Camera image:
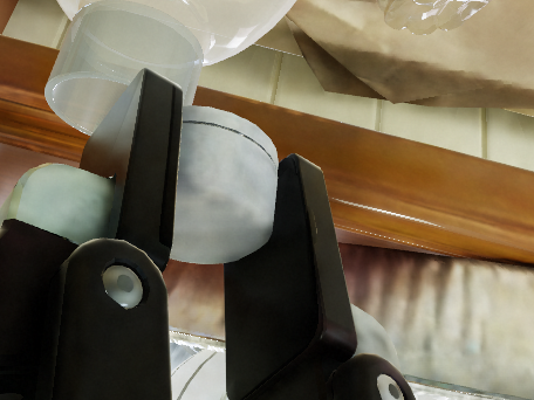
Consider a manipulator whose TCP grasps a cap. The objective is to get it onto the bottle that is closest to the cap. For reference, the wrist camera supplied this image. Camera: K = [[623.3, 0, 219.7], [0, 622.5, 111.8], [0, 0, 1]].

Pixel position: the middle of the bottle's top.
[114, 115]
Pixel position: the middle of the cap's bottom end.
[203, 153]
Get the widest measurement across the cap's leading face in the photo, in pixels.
150 px
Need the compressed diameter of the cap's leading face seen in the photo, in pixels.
88 px
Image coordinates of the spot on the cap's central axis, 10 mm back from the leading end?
[195, 201]
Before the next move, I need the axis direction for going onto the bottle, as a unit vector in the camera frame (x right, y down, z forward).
[0.20, -0.84, 0.50]
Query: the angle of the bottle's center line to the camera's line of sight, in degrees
62.9°
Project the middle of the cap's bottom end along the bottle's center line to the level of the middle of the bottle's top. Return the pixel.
[207, 136]
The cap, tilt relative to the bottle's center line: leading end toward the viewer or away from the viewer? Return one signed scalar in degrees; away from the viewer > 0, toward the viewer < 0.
+11.2
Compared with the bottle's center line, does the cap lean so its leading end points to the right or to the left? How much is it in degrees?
left, 2.4°
